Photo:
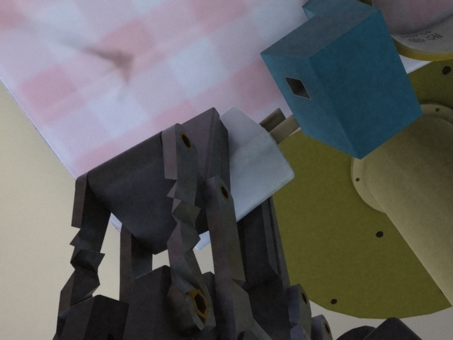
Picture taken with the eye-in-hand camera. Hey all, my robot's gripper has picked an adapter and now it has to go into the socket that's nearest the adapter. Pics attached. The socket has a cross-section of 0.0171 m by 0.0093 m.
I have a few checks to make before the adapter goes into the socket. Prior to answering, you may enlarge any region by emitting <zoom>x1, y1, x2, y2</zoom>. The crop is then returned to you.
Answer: <zoom>200, 30, 370, 200</zoom>
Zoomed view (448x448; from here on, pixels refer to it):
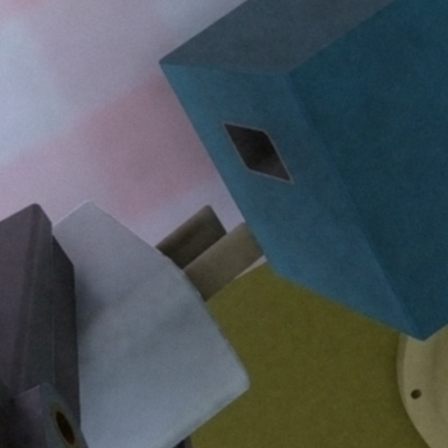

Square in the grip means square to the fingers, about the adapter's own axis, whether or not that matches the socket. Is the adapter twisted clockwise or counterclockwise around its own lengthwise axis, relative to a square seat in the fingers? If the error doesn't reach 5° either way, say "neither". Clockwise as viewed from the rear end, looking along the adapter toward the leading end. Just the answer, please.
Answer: neither

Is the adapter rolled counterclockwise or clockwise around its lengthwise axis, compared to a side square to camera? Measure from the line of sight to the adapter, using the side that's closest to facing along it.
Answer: clockwise

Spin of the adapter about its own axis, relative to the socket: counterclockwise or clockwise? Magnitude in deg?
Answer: clockwise, 5°

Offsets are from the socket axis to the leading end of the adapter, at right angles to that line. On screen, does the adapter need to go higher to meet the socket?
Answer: Yes

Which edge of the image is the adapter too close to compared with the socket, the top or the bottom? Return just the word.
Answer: bottom

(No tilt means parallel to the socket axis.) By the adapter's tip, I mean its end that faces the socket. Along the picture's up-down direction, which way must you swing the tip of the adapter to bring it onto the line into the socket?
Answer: Downward

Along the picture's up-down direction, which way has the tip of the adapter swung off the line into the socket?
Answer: Upward

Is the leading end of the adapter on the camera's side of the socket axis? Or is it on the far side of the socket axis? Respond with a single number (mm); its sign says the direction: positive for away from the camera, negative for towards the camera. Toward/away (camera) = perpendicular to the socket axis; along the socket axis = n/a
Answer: -0.3
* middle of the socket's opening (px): (256, 151)
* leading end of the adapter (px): (237, 227)
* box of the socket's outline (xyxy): [222, 122, 291, 181]
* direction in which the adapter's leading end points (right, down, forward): [0.80, -0.60, 0.04]
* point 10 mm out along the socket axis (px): (206, 185)
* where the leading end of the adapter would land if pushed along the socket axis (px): (285, 193)
